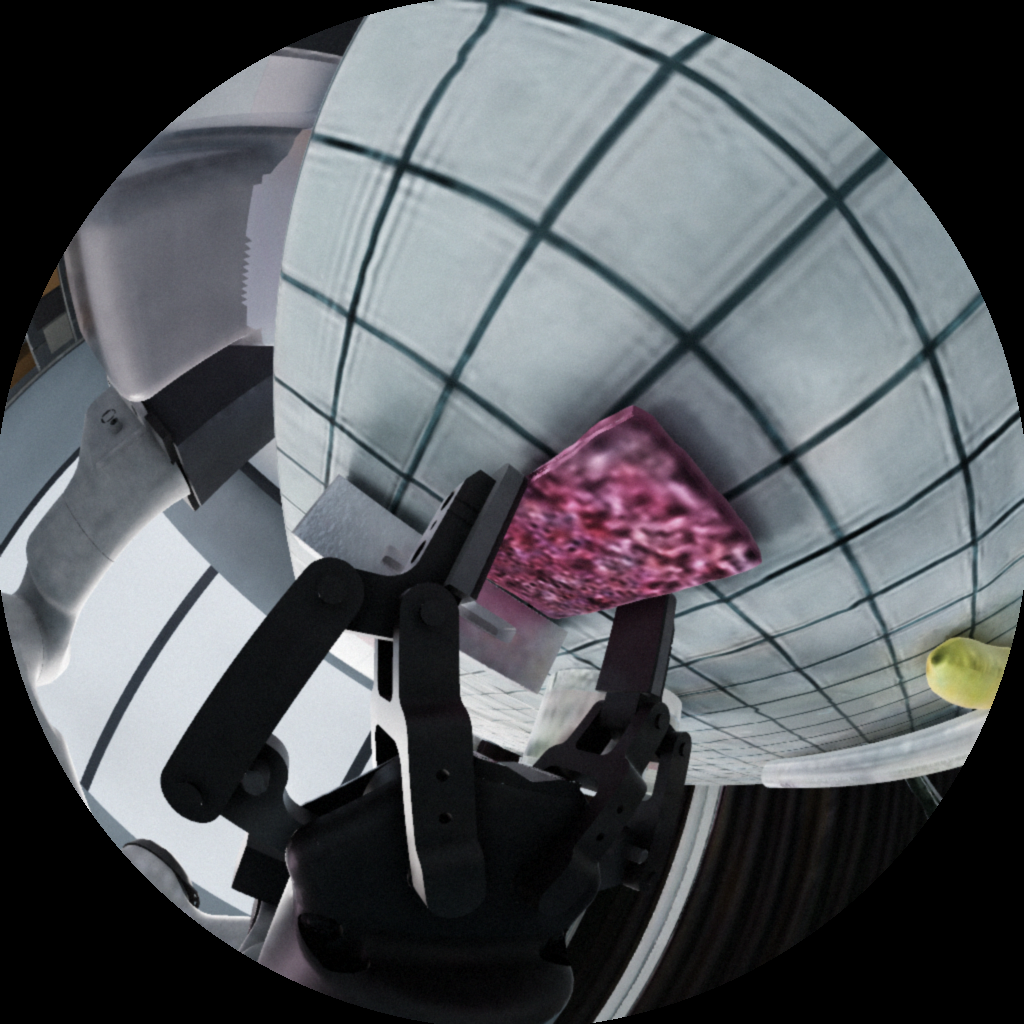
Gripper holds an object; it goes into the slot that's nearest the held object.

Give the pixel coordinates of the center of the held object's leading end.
x=501, y=583

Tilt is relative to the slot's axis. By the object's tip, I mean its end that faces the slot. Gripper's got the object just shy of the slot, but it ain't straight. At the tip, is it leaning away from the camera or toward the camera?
Toward

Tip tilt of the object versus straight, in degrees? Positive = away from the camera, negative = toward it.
-12°

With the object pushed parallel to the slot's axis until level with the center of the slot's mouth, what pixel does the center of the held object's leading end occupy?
x=497, y=584

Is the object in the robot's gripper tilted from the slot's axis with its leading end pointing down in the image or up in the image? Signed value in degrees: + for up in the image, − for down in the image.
0

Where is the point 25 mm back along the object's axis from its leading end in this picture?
x=539, y=569

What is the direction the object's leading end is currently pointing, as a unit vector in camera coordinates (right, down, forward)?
[-0.55, 0.35, 0.76]

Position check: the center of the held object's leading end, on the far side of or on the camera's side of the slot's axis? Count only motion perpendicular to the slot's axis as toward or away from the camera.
far side

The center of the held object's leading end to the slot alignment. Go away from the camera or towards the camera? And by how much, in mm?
21.4 mm towards

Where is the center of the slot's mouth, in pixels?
x=449, y=596

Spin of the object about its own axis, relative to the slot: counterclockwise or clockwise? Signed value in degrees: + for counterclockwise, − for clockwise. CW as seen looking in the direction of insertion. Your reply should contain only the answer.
+4

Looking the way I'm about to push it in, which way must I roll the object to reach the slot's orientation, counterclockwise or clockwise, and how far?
Clockwise, 4°.

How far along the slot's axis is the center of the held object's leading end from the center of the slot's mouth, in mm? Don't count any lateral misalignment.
Hard to tell from nearly end-on: about 0 to 8 mm. A look from the side would help.

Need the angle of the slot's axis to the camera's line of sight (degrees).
14

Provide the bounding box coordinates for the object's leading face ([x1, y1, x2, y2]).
[440, 542, 555, 618]
